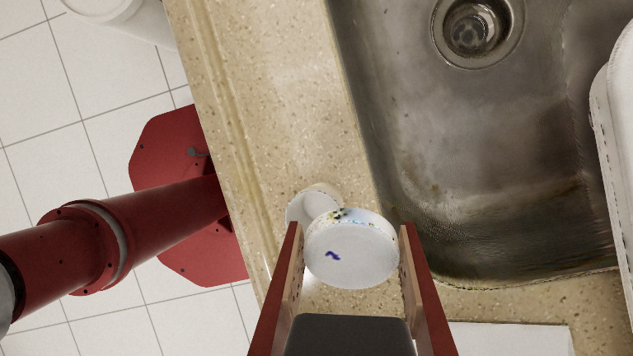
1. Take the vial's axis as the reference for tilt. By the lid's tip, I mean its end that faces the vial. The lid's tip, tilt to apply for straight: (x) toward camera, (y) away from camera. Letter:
y
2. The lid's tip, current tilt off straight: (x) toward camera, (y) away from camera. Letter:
x
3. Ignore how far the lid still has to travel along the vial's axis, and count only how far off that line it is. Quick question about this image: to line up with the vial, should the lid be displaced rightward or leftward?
It should be displaced leftward.
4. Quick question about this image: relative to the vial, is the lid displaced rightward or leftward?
It's displaced rightward.
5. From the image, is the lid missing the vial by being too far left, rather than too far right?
No
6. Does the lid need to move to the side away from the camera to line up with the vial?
Yes
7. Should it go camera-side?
No.
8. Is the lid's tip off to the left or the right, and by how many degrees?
The left, 8°
